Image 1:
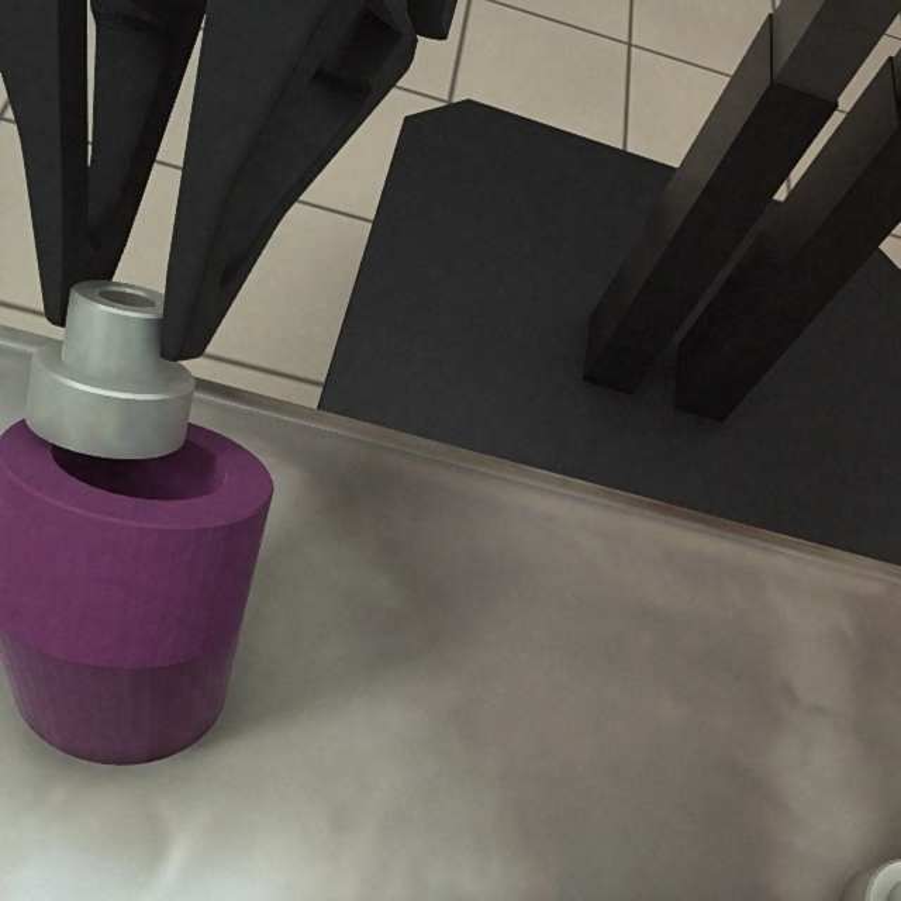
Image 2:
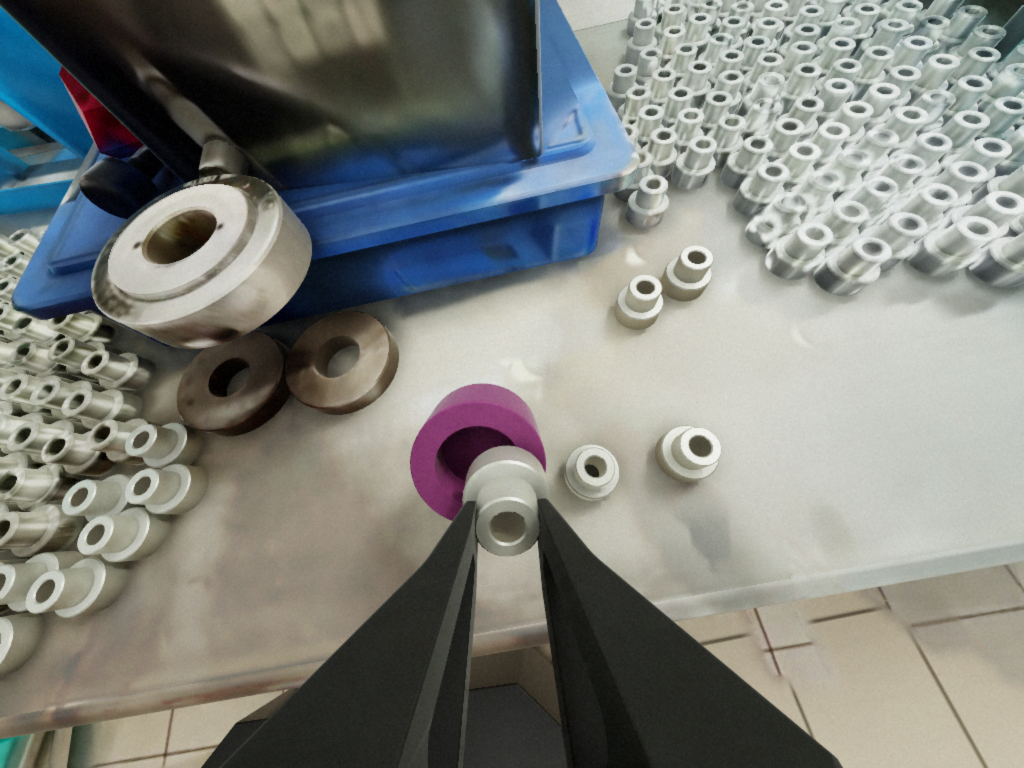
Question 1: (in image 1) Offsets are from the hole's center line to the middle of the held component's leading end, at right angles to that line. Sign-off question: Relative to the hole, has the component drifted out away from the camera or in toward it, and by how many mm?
Out away from the camera, 8.9 mm
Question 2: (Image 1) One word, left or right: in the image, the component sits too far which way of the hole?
left
